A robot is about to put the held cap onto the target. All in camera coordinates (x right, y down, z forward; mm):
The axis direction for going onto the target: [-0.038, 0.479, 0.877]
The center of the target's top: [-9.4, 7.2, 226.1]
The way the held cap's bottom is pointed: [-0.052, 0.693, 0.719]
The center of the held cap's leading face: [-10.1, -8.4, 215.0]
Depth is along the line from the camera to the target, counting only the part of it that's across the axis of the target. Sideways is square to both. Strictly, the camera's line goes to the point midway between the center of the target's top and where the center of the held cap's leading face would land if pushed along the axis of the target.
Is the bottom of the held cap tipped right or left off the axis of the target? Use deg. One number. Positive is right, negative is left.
-1.2
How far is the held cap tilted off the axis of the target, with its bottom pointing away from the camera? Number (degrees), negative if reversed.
-15.2
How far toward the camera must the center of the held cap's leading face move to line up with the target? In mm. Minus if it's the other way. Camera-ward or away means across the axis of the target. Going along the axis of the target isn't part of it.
8
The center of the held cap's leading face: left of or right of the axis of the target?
Left
